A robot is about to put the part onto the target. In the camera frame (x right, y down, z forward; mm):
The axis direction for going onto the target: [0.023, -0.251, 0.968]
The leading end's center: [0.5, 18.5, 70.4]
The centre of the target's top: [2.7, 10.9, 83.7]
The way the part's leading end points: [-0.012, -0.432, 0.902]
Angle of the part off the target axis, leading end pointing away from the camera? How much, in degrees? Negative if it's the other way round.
-11.1
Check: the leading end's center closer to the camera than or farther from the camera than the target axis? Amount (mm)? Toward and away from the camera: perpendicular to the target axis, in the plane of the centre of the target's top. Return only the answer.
Farther, 4.0 mm
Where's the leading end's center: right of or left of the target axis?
Left
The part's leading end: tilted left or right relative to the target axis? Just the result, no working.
Left
